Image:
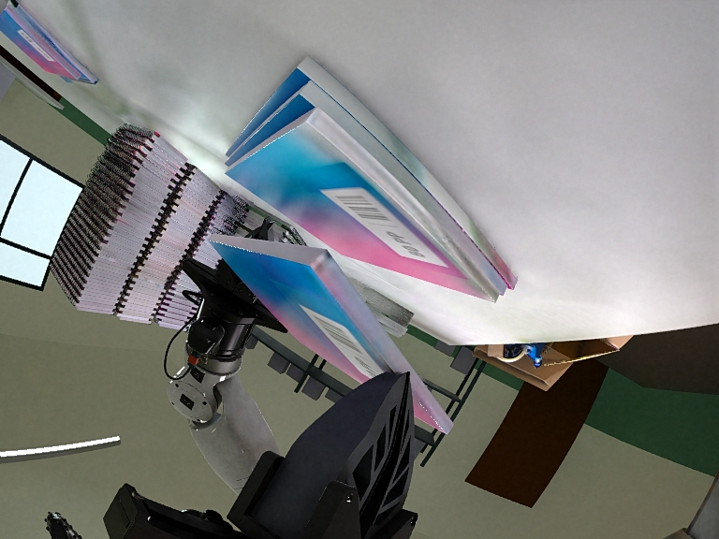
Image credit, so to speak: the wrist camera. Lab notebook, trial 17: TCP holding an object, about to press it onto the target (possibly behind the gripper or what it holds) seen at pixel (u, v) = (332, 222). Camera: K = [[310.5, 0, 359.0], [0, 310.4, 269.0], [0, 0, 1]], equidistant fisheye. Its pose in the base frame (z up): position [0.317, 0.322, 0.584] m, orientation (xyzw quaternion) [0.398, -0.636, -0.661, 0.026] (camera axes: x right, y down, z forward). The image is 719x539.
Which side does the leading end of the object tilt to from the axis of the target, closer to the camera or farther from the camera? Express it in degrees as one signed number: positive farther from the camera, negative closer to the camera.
13.9
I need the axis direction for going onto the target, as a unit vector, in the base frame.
[0.00, 0.00, -1.00]
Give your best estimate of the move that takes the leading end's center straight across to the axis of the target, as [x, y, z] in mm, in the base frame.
[14.7, 10.8, 0.0]
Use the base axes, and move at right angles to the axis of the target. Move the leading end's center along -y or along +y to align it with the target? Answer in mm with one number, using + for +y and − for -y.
10.8
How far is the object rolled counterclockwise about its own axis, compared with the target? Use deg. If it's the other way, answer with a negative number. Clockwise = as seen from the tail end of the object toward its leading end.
-1.2
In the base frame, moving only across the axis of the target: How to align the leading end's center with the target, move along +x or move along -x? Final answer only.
+x
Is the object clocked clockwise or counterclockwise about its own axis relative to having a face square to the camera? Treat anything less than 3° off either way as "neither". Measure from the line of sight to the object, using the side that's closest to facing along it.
clockwise
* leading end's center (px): [308, 315]
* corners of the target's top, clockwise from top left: [223, 173], [305, 120], [496, 303], [341, 255]
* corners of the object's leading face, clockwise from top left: [213, 233], [326, 249], [454, 424], [303, 335]
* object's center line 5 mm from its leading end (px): [303, 320]
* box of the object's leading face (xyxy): [213, 233, 454, 424]
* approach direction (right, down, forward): [0.49, -0.86, 0.13]
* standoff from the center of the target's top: 65.1 mm
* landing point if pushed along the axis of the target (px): [355, 235]
